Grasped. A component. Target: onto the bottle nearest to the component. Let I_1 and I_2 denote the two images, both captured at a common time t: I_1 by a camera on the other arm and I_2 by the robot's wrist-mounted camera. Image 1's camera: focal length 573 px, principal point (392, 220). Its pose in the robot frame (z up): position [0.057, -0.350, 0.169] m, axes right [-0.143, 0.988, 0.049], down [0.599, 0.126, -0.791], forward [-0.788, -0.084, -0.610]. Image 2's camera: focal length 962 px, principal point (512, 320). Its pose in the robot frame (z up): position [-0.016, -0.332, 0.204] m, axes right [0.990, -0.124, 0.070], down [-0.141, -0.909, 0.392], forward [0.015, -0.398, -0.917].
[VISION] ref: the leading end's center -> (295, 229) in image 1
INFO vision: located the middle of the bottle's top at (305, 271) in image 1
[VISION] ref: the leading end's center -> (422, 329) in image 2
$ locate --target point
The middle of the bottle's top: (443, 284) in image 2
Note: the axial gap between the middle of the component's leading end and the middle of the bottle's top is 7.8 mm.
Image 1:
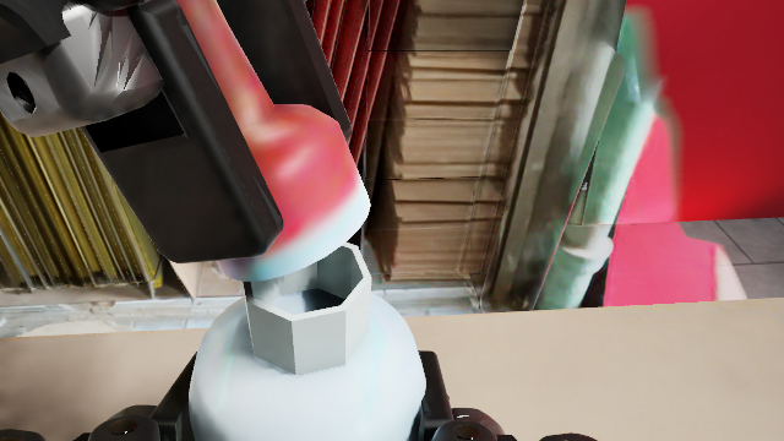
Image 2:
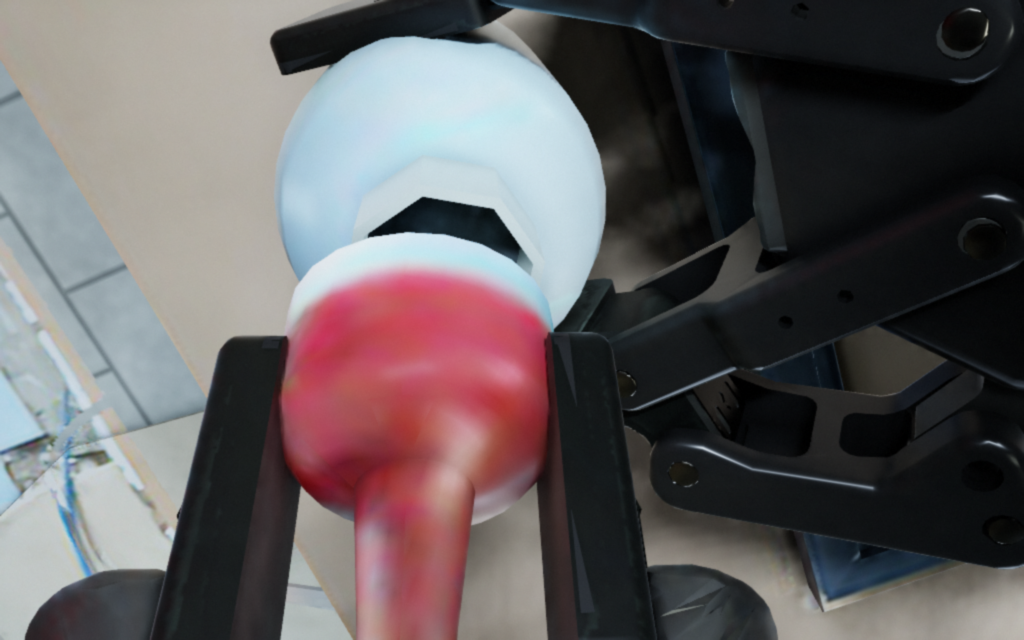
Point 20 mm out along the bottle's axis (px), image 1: (300, 186)
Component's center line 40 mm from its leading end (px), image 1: (195, 22)
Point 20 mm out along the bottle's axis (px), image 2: (443, 352)
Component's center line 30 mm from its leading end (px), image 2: (412, 553)
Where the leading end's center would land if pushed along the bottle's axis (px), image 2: (423, 304)
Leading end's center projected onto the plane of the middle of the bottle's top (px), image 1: (297, 260)
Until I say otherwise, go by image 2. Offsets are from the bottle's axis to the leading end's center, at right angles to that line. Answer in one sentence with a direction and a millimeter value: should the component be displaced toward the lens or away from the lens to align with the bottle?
It should be displaced 3 mm toward the lens.
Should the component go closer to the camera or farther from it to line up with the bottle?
Closer
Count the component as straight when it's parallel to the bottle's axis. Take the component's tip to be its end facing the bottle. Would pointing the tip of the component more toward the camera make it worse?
Yes
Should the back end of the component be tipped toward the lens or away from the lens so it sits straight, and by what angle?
Toward the lens, 22°
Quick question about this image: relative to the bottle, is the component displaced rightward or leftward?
It's displaced leftward.
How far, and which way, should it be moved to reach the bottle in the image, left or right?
2 mm right
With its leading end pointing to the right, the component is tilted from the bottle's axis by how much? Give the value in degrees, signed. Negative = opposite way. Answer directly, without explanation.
+1
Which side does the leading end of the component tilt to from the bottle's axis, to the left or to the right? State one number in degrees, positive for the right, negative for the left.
+1
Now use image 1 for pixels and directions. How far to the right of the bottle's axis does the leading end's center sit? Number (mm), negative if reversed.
-1
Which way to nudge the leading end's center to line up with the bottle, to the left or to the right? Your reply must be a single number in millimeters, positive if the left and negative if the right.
-1
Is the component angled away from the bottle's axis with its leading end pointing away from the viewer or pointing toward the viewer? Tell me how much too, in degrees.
Toward, 12°
